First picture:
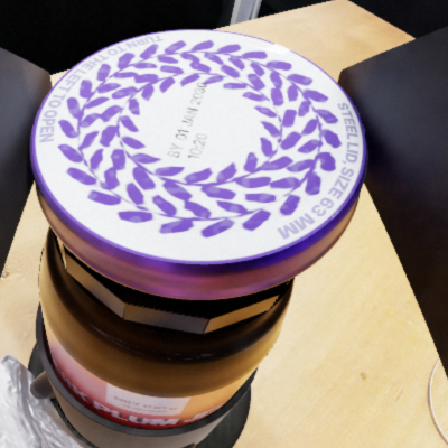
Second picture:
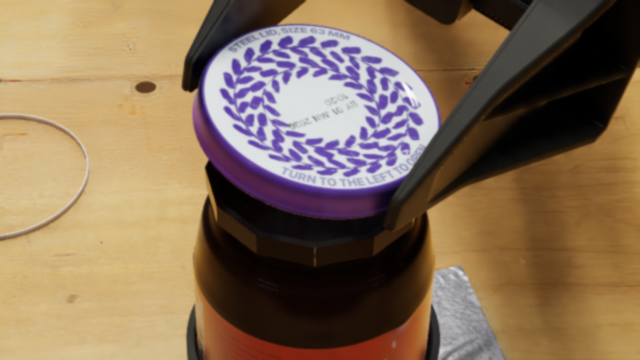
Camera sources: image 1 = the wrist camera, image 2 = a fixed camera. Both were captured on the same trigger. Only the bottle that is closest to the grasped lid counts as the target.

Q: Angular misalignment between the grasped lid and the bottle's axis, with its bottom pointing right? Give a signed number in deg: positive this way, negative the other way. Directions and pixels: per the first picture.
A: 9
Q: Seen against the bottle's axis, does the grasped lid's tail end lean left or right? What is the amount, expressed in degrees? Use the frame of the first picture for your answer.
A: 9° left
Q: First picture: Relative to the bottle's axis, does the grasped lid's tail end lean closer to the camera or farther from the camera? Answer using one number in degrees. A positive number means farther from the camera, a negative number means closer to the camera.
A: -6
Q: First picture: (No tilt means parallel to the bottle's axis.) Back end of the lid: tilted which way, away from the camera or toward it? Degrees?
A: Toward the camera, 6°
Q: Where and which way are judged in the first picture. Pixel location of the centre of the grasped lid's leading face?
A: [198, 149]
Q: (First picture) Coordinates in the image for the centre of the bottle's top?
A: [185, 197]
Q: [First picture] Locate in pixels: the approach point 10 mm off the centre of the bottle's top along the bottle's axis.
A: [193, 166]
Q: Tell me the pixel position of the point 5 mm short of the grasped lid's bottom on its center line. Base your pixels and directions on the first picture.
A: [199, 131]
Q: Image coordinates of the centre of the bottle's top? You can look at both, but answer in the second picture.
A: [315, 169]
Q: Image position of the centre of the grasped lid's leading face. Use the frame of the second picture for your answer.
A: [316, 127]
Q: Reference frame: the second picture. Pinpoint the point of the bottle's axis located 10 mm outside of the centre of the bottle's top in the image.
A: [316, 141]
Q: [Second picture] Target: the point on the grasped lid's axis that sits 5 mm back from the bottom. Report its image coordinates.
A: [320, 113]
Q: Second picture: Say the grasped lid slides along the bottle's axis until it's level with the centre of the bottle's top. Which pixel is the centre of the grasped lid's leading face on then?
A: [315, 168]
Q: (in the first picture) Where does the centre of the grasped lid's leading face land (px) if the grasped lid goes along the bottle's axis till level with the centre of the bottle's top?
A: [186, 197]
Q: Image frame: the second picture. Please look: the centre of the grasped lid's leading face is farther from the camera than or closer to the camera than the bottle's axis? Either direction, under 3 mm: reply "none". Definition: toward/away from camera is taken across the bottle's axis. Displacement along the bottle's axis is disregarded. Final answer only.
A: none
